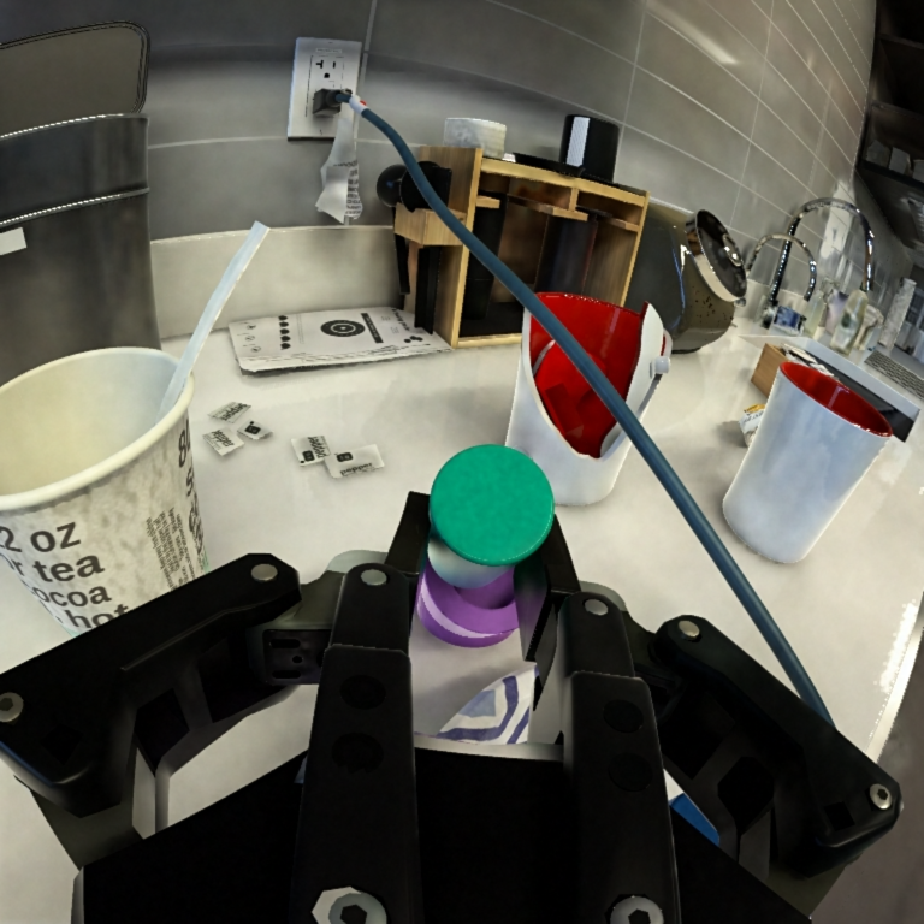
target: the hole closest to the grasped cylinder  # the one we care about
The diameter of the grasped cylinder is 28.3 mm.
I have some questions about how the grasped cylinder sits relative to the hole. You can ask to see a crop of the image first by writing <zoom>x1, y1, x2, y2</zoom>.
<zoom>350, 410, 570, 630</zoom>
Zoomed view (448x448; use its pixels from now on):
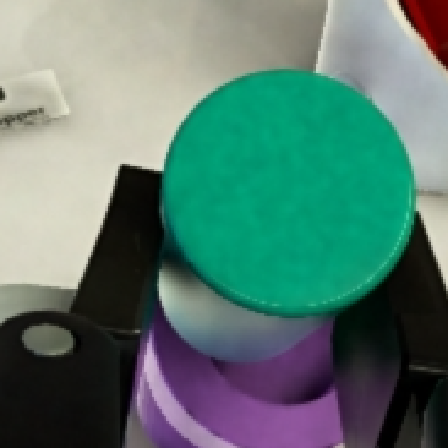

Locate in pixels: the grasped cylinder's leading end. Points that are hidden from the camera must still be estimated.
(241, 280)

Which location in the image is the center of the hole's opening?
(286, 320)

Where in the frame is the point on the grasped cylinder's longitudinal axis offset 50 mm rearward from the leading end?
(279, 210)

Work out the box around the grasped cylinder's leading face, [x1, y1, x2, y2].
[158, 201, 323, 362]

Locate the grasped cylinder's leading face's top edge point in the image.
(241, 200)

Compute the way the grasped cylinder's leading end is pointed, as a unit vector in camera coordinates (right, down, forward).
[-0.08, 0.35, 0.94]

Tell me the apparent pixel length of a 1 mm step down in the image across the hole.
5.6

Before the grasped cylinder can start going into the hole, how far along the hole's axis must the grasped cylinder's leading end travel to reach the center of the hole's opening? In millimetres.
Hard to tell from nearly end-on: roughly 0 to 11 mm. A side view would settle it.

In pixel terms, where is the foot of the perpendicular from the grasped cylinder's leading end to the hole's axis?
(289, 316)

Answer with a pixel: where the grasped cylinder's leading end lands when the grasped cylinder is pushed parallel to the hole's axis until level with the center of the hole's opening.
(238, 285)

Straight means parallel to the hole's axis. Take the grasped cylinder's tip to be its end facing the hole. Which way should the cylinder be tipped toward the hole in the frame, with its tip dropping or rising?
dropping

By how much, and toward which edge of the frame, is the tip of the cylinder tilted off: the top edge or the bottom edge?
3° toward the top edge

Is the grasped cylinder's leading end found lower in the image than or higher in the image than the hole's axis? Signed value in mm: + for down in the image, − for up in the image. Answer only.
-6.1

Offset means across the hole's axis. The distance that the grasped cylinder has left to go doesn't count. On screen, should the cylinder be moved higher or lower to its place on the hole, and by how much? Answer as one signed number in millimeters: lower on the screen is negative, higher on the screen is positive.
-6.1 mm

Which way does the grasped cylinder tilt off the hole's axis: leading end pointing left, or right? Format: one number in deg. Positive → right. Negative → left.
2

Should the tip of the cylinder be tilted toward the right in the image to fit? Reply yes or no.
no

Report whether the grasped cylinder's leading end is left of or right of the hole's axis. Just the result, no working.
Left

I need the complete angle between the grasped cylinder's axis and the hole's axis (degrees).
4 degrees
